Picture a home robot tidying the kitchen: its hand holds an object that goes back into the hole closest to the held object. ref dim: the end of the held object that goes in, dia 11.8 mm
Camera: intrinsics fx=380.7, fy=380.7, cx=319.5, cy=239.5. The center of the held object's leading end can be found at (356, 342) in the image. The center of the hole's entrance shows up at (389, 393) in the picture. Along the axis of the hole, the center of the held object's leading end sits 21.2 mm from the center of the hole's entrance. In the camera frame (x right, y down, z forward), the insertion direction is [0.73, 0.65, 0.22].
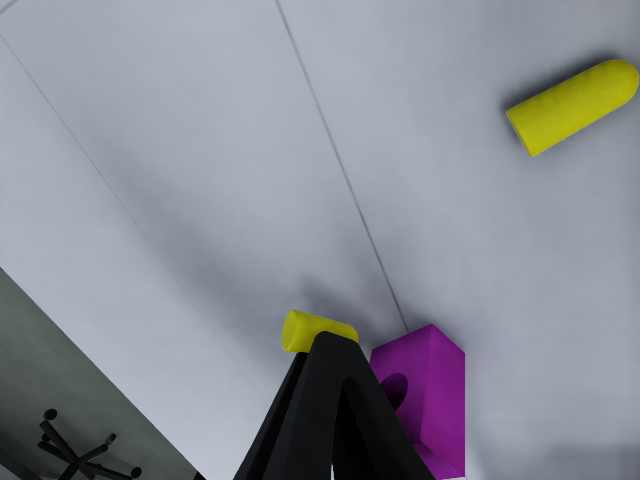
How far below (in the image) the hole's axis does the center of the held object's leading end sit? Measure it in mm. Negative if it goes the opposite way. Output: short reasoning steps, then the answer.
Leading end at (356, 342), hole at (389, 393)
Gap along the axis ≈ 21.2 mm
Pushed straight in, it lands at (399, 378)
Its miss has a component of 18.0 px up in the image
Scale that way ≈ 2.94 px/mm
Offset = 18.0 / 2.94 = 6.1 mm
So: -6.1
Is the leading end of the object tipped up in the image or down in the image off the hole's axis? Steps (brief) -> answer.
Leading end at (356, 342)
20 mm back along its center line: (301, 332)
If it were straight, that would be at (312, 305)
The difference has a component of 27.7 px down in the image
At about 3.16 px/mm, that's 27.7 / 3.16 = 8.8 mm
Its back end leans asin(8.8 / 20) = 26° that way, so its leading end points up in the image
So: up
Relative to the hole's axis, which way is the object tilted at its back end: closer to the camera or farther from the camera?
closer
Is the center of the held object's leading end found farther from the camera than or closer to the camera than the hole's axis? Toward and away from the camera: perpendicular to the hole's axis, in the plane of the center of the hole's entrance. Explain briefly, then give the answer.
Leading end at (356, 342), hole at (389, 393)
Gap along the axis ≈ 21.2 mm
Pushed straight in, it lands at (399, 378)
Its miss has a component of 1.7 px farther from the camera
Scale that way ≈ 1.74 px/mm
Offset = 1.7 / 1.74 = 1.0 mm
So: farther
